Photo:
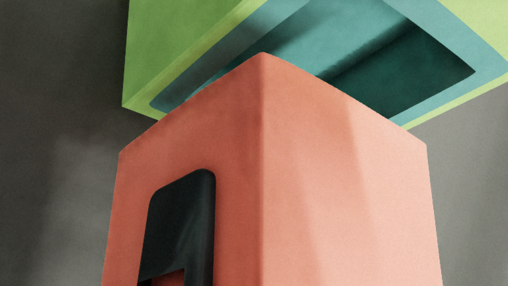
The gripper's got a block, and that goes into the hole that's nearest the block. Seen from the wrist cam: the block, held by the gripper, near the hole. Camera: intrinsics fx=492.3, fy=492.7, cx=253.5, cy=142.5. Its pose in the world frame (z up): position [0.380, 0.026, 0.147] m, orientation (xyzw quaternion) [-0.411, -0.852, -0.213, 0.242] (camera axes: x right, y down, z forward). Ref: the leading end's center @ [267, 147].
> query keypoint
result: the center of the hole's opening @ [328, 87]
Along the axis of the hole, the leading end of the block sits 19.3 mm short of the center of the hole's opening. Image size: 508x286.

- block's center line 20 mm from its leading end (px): [268, 211]
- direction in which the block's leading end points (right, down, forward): [0.01, -0.86, 0.51]
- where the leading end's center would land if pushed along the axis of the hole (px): [262, 92]
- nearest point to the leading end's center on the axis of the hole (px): [337, 141]
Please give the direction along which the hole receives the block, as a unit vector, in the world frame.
[-0.78, -0.26, -0.57]
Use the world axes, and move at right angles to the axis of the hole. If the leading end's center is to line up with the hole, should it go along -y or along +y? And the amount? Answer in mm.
11 mm +y
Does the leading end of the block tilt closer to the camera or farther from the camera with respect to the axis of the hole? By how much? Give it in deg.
2 degrees farther
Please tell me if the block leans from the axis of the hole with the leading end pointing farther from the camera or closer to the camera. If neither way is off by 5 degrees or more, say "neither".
neither
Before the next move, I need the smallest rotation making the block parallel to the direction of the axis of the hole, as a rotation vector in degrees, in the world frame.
[-2, -3, 3]
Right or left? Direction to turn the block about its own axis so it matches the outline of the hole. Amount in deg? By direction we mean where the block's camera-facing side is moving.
0 degrees
